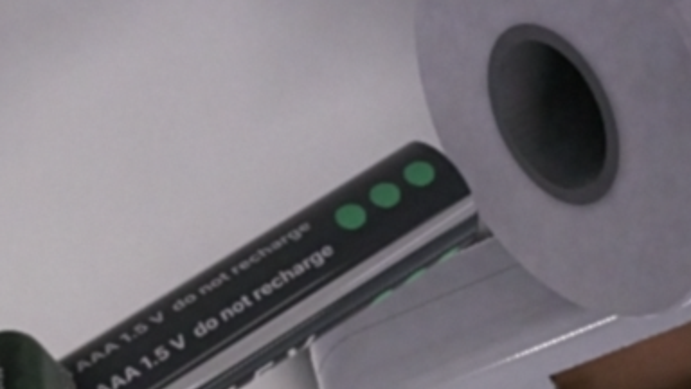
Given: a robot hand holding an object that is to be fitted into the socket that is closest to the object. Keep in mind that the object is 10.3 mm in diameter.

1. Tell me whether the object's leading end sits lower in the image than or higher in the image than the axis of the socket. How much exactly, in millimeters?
Lower, 1.5 mm
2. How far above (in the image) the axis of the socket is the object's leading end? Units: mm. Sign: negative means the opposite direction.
-1.5
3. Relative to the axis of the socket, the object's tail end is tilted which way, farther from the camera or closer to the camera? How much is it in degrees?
Closer, 1.2 degrees
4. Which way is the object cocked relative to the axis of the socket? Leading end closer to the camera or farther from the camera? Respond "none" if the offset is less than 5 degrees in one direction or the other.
none
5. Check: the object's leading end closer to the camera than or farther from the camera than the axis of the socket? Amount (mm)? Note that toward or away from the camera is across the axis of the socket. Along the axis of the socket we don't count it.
Closer, 2.2 mm
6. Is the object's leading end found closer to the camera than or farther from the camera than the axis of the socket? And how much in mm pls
Closer, 2.2 mm
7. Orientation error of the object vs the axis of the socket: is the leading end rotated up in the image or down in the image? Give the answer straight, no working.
Up
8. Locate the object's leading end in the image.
(441,189)
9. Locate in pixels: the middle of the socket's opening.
(549,116)
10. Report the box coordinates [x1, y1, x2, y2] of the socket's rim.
[497, 39, 606, 189]
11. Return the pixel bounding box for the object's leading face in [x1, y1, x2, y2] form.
[401, 136, 483, 241]
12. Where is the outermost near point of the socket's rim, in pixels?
(593,93)
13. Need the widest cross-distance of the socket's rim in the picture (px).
161 px
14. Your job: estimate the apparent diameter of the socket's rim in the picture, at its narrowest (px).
93 px
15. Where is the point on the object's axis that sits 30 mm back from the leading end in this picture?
(154,371)
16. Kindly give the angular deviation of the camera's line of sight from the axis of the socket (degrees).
58.6 degrees
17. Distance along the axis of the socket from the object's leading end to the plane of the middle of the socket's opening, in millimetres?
13.2 mm
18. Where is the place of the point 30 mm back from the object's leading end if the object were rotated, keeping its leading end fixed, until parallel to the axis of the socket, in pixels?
(136,342)
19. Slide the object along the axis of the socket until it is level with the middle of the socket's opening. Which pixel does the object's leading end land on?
(570,125)
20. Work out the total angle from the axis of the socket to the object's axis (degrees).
5.5 degrees
